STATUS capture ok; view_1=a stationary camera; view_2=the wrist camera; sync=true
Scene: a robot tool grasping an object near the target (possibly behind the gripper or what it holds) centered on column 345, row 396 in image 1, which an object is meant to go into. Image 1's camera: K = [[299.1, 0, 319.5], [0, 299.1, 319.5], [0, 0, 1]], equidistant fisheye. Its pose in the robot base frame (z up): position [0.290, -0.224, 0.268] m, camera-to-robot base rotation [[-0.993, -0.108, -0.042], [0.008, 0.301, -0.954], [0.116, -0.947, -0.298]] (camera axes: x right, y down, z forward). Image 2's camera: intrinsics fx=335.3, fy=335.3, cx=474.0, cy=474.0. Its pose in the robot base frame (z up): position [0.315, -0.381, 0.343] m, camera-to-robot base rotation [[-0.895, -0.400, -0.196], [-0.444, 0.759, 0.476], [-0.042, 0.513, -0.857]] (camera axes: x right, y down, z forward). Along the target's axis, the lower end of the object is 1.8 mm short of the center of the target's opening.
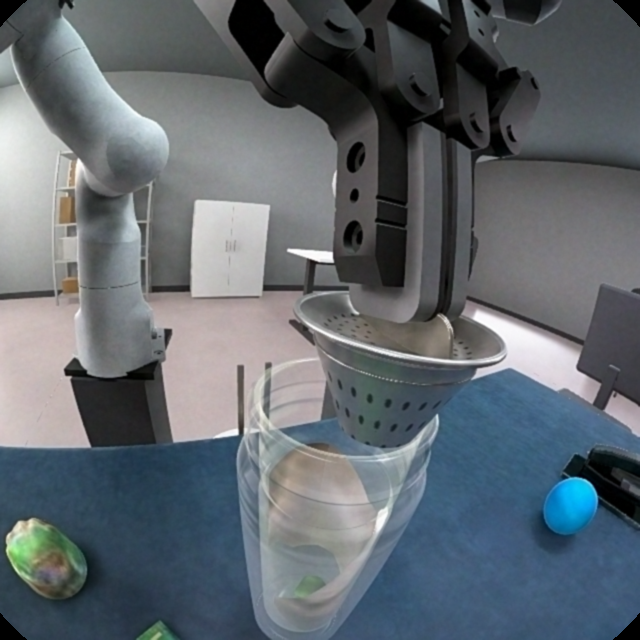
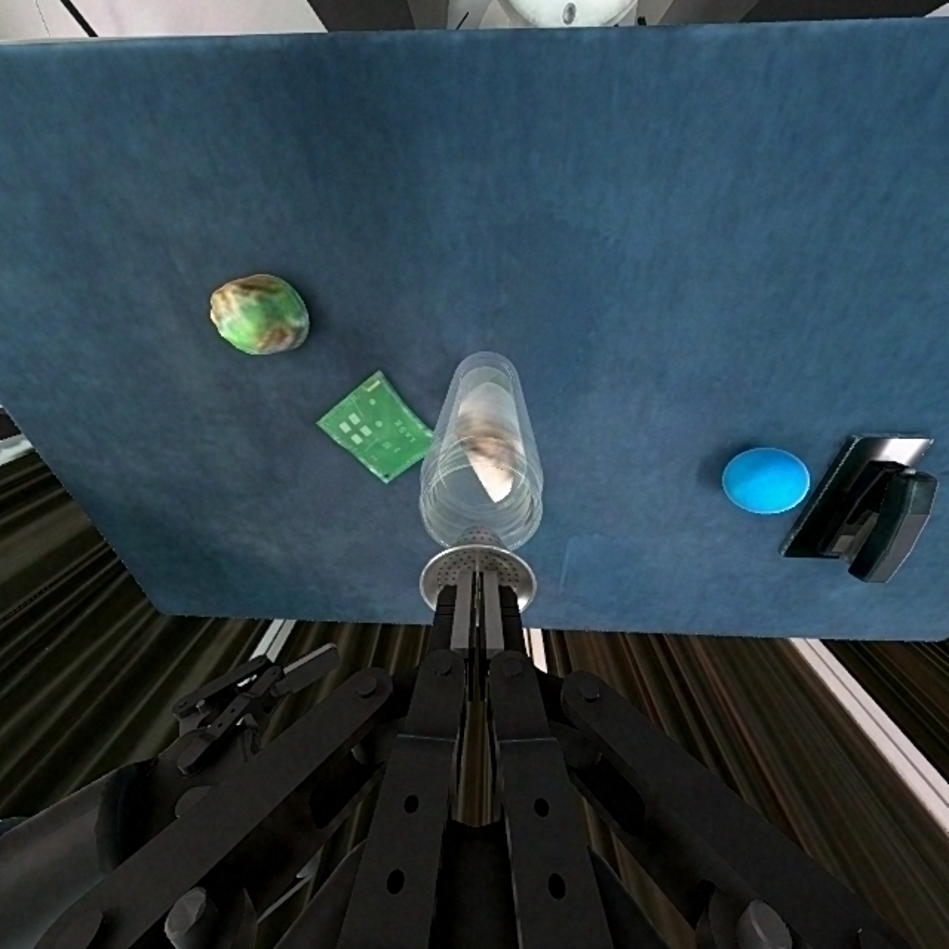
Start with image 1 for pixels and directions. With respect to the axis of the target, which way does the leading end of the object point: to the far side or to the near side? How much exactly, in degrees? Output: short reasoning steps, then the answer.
Leading end at [377, 422]
20 mm back along its center line: [396, 347]
If it were straight, that would be at [395, 348]
The difference has a component of 0.5 px to the far side
At about 1.62 px/mm, that's 0.5 / 1.62 = 0.3 mm
Its back end leans asin(0.3 / 20) = 1° that way, so its leading end points to the near side
Answer: near side, 1°

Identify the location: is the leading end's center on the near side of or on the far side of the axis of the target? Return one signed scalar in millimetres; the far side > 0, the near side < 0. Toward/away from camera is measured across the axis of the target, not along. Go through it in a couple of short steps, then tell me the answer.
Image 1: leading end at [377, 422], target at [345, 396]
Image 2: leading end at [478, 542], target at [480, 513]
Let g be the gap along the axis, d the offset away from image 1's camera, and s the offset to the right in image 1
s ≈ 9.7 mm
In image 1 it looks -5.1 mm out along the axis: 0.86 g + 0.52 d - 0.03 s = -5.1
In image 2 it looks 13.5 mm out along the axis: 0.61 g - 0.62 d + 0.5 s = 13.5
Solving: g = 1.8 mm, d = -12.2 mm
Answer: -12.2

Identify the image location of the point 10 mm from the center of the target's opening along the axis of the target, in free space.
[351, 365]

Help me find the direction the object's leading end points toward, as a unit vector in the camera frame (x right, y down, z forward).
[-0.13, 0.95, 0.28]

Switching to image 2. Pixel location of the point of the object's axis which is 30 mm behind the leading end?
[477, 595]

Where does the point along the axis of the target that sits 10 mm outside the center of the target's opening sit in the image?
[479, 528]

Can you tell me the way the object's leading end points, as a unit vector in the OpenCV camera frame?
[0.02, -0.51, 0.86]

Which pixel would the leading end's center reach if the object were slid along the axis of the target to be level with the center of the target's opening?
[478, 539]

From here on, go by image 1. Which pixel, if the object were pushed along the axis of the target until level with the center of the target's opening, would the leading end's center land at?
[375, 427]
